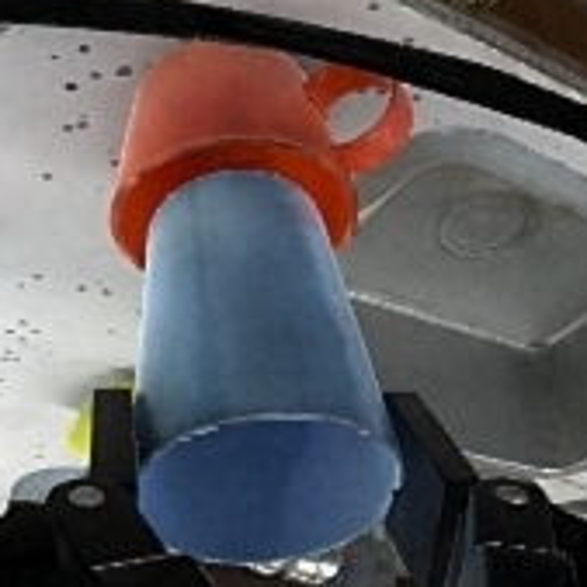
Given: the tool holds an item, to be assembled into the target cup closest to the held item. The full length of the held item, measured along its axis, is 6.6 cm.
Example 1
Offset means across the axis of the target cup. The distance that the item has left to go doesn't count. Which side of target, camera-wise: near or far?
Near.
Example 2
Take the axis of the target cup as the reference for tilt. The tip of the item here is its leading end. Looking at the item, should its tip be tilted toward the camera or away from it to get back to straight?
toward
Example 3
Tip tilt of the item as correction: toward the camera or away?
As correction, the tip should be tilted 10° toward the camera.
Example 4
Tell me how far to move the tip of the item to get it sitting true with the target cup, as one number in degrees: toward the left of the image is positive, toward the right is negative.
-2°
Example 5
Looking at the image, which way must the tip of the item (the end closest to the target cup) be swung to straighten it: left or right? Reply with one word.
right
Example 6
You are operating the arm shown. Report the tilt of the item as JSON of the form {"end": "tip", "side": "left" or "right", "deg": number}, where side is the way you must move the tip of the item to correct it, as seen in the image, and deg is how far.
{"end": "tip", "side": "right", "deg": 2}
